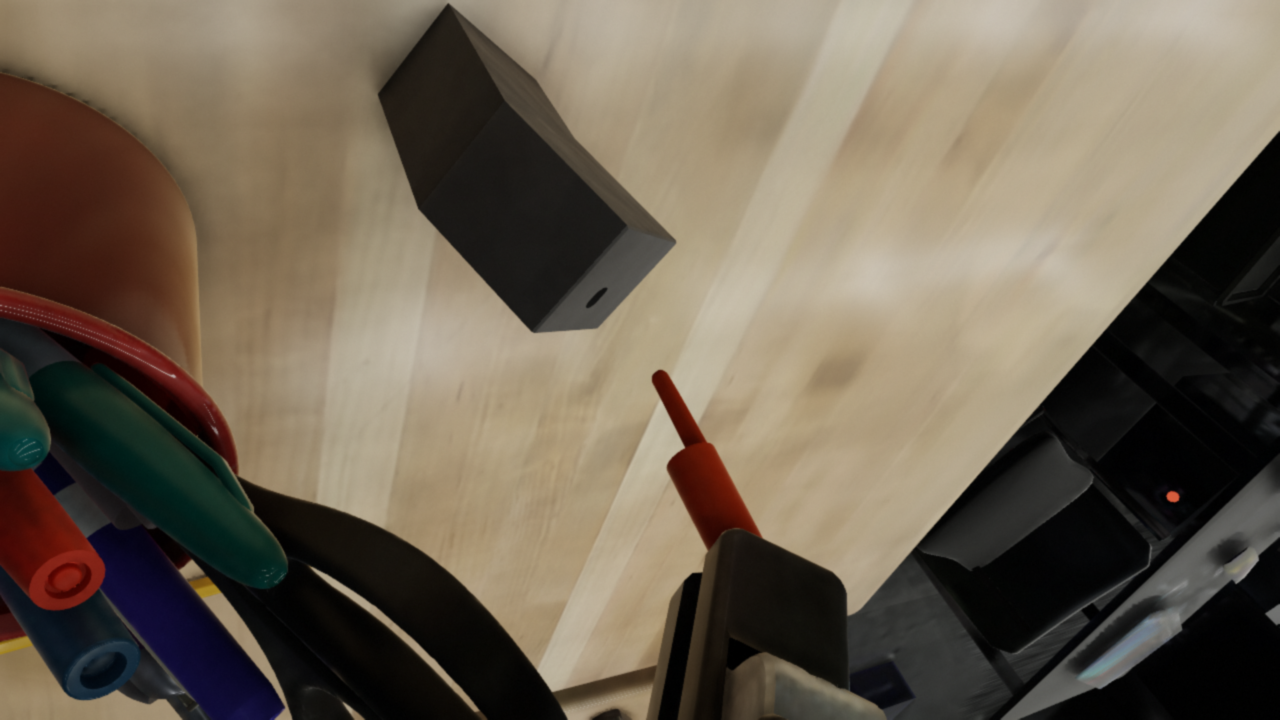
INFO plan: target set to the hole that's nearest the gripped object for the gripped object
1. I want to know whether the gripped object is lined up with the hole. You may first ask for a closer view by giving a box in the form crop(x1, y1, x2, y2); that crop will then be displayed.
crop(450, 230, 780, 560)
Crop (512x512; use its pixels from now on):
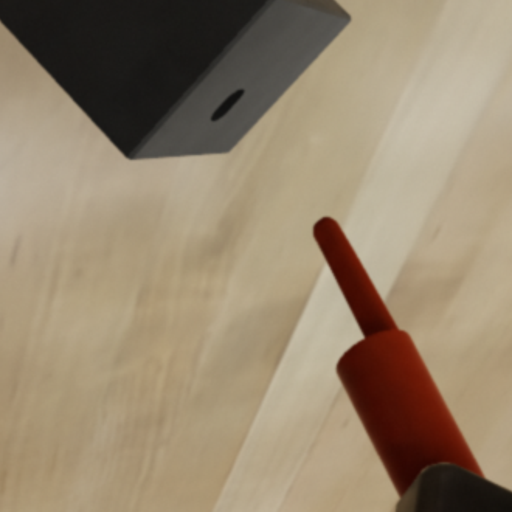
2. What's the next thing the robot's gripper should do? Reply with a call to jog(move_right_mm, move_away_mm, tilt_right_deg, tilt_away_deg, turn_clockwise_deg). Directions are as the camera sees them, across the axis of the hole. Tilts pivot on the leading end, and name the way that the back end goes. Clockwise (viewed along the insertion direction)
jog(1.6, 7.4, 13, 27, 0)
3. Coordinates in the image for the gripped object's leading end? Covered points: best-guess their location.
(321, 221)
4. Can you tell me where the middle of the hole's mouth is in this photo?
(227, 105)
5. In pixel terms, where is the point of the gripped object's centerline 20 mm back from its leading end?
(386, 344)
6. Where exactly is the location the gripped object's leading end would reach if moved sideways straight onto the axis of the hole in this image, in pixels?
(335, 219)
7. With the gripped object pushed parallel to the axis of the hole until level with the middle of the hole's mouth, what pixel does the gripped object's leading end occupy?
(208, 102)
